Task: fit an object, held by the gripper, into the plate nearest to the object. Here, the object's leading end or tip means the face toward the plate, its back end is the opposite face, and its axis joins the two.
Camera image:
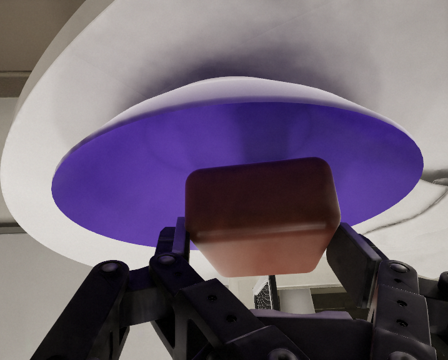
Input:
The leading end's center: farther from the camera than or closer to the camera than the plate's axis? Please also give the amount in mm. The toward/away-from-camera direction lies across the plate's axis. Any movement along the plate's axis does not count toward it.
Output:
10.9 mm closer
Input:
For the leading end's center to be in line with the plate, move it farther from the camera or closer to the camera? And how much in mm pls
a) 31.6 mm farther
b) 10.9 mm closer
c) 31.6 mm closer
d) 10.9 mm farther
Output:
d
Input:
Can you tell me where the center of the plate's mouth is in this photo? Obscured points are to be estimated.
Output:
(232, 207)
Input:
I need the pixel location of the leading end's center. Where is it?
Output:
(258, 199)
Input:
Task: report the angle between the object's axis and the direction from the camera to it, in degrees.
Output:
68
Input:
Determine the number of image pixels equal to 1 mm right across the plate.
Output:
1.7
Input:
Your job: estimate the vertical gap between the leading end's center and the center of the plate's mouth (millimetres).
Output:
0.8
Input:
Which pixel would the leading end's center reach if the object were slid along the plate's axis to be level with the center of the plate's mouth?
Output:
(258, 197)
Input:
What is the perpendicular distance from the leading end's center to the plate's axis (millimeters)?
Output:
19.0
